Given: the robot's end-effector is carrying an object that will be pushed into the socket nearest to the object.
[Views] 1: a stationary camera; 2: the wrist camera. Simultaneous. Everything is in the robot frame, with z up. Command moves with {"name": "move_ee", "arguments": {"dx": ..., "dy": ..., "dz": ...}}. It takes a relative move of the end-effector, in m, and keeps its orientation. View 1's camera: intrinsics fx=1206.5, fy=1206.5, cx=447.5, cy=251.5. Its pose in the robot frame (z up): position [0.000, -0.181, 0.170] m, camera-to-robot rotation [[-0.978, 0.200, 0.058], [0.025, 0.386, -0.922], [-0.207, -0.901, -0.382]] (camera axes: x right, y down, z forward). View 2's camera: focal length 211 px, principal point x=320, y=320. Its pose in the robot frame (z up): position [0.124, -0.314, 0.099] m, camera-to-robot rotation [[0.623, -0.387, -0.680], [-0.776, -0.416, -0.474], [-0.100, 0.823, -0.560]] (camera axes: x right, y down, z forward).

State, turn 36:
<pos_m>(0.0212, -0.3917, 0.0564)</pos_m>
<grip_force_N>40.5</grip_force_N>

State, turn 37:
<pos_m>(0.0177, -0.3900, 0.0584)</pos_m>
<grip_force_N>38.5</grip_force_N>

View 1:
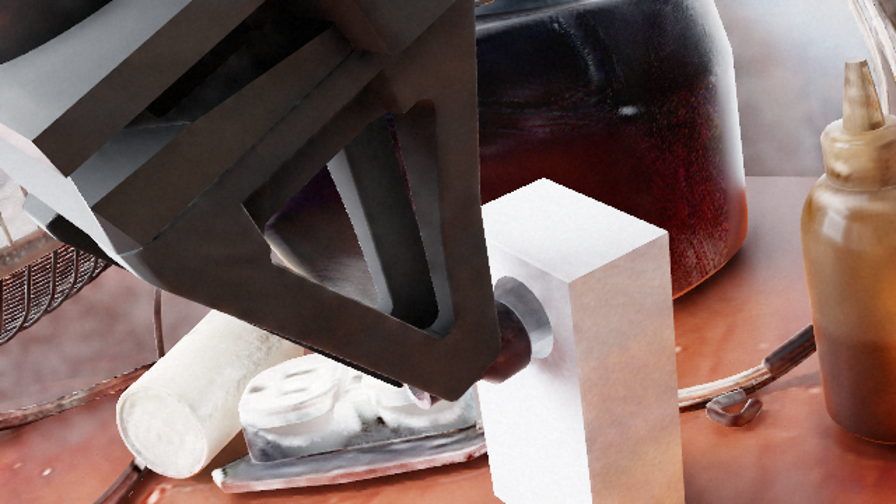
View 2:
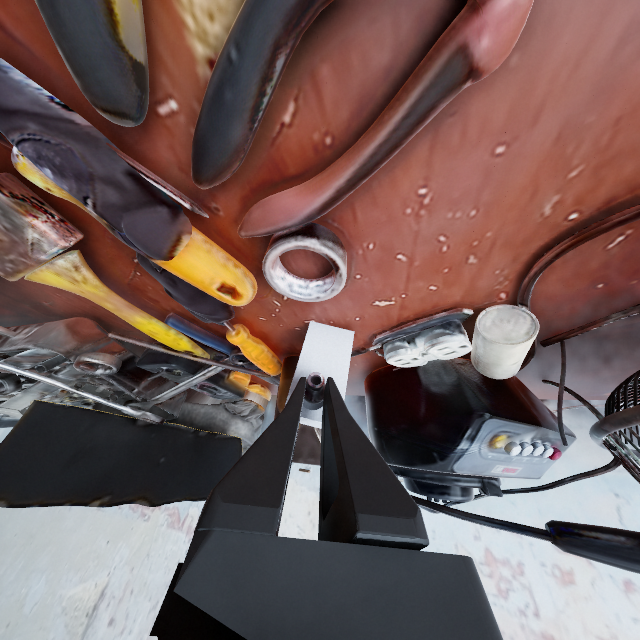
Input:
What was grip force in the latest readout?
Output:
38.5 N
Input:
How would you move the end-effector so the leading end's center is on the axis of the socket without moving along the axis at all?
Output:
{"name": "move_ee", "arguments": {"dx": -0.0002, "dy": 0.0004, "dz": 0.0017}}
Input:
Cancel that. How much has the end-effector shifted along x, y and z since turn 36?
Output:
(-0.0035, 0.0017, 0.0020)
